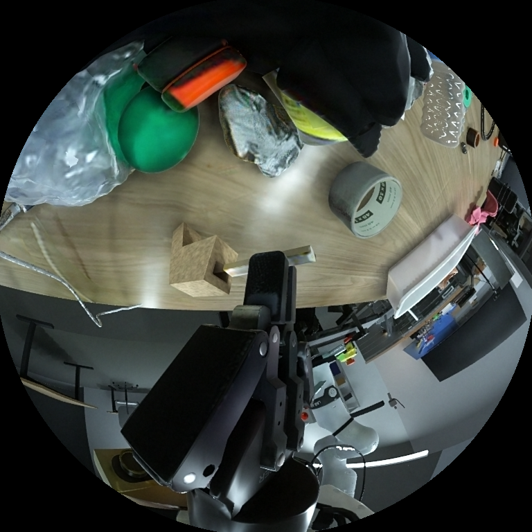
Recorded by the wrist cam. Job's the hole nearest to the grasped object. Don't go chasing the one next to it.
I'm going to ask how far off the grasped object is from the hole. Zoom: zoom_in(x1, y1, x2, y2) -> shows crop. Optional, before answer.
zoom_in(180, 230, 280, 330)
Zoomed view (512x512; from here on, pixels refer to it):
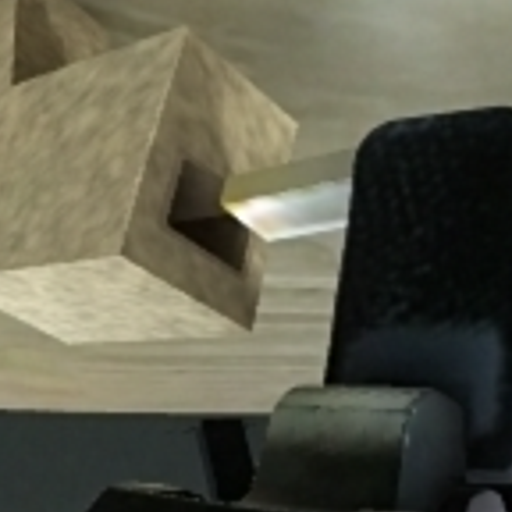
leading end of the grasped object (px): (244, 210)
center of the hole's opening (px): (213, 216)
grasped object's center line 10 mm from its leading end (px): (307, 197)
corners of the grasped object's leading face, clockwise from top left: (227, 176), (268, 216), (261, 243), (218, 204)
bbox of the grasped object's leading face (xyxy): [218, 176, 268, 243]
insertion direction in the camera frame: [-0.87, 0.13, 0.48]
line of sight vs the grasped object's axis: 53°
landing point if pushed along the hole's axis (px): (212, 215)
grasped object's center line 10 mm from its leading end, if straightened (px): (305, 201)
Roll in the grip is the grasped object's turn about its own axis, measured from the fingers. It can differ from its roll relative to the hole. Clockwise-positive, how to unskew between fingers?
-10°
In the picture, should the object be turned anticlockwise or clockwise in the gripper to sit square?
anticlockwise
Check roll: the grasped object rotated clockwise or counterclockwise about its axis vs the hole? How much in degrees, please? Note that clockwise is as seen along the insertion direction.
6° clockwise
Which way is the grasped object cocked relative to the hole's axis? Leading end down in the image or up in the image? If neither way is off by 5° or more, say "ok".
ok
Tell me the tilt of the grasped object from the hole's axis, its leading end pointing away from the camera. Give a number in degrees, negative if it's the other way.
-3
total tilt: 4°
